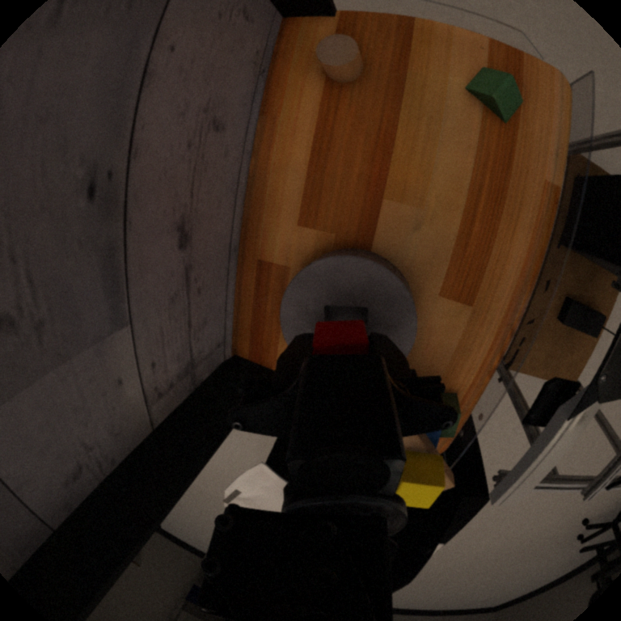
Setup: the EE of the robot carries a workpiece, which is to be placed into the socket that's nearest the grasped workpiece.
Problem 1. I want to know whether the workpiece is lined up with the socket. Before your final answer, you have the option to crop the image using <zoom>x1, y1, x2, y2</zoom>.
<zoom>280, 280, 390, 390</zoom>
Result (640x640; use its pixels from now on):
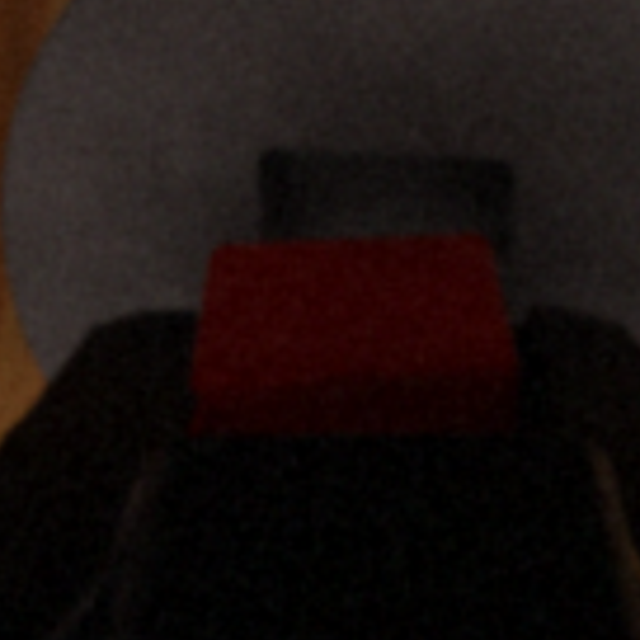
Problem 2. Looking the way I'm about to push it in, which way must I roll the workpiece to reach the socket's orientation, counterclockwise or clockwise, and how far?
Clockwise, 2°.
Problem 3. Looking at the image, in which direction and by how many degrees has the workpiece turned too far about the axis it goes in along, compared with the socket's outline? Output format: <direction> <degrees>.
counterclockwise 2
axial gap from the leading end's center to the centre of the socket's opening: 2.18 cm
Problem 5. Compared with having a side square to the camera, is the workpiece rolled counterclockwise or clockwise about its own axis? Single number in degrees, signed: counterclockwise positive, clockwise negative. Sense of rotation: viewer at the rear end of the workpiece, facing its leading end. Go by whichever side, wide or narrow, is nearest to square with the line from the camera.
2
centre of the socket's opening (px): (385, 269)
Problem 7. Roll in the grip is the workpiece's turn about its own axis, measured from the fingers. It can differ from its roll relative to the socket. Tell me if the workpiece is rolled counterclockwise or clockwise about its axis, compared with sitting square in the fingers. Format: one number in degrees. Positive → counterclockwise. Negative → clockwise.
3
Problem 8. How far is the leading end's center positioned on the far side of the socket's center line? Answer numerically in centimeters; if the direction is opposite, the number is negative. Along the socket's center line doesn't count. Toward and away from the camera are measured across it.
0.03
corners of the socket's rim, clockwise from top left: (258, 146), (515, 159), (508, 388), (265, 370)
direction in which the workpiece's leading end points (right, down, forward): [0.09, -0.40, 0.91]
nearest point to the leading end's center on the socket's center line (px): (353, 351)
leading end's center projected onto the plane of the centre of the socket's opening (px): (387, 272)
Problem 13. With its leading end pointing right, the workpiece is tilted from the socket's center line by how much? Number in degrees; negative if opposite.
-11
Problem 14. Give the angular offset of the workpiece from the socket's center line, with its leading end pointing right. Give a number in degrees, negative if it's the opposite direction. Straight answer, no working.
-11
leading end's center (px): (355, 354)
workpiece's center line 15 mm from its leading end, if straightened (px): (328, 421)
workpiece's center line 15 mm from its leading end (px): (356, 427)
